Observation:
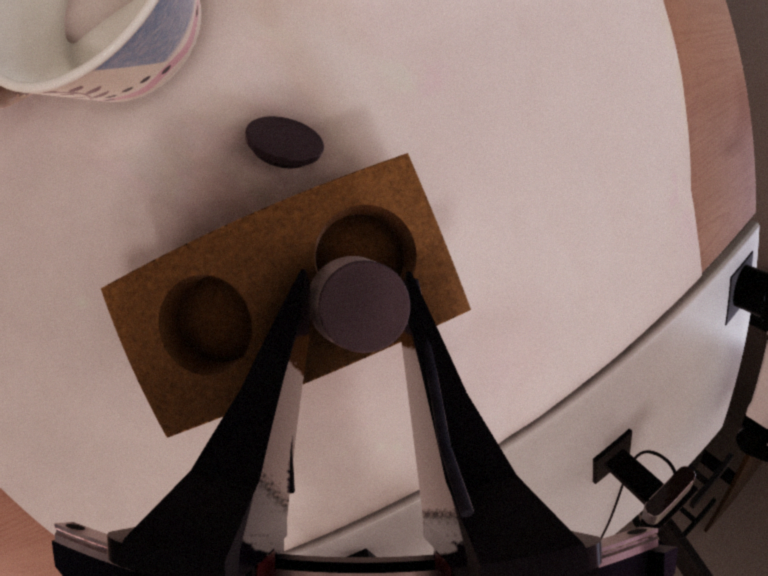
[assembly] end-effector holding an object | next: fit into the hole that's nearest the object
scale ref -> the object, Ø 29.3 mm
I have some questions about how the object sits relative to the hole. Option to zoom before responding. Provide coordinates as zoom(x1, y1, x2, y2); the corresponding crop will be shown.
zoom(220, 170, 510, 460)
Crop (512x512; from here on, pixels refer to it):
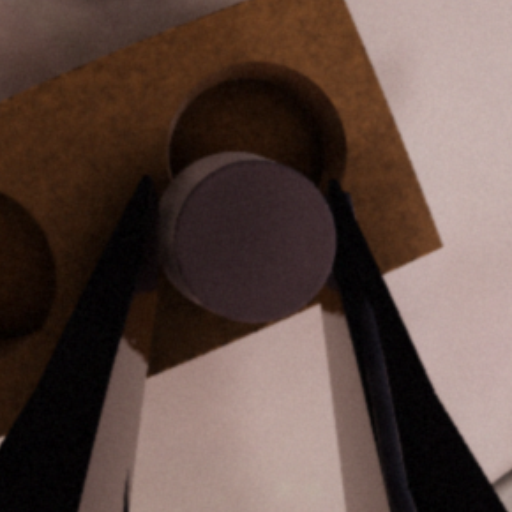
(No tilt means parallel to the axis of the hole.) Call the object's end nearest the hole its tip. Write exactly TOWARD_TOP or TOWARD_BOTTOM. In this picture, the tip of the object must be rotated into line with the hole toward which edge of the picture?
TOWARD_TOP
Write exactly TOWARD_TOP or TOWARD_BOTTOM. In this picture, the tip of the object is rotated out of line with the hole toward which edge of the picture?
TOWARD_BOTTOM
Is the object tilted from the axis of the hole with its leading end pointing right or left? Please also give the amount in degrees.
0°
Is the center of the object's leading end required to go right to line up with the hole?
Yes
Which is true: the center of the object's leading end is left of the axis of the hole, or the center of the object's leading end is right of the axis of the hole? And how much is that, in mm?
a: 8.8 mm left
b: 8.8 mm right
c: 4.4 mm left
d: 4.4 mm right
c
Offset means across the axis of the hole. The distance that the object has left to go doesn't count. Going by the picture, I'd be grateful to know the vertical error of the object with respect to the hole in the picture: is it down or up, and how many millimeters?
Down, 14.8 mm
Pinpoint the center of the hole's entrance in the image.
[258, 151]
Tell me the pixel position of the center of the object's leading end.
[234, 232]
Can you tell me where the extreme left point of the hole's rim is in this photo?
[166, 151]
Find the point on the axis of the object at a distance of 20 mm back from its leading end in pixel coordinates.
[245, 237]
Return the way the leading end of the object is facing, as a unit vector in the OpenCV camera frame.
[-0.16, 0.00, 0.99]
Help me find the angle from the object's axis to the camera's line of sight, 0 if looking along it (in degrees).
5
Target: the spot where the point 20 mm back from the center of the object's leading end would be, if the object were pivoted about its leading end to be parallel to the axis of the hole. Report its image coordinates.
[244, 242]
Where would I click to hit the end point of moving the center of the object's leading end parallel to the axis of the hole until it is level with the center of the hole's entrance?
[234, 232]
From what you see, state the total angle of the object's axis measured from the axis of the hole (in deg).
2
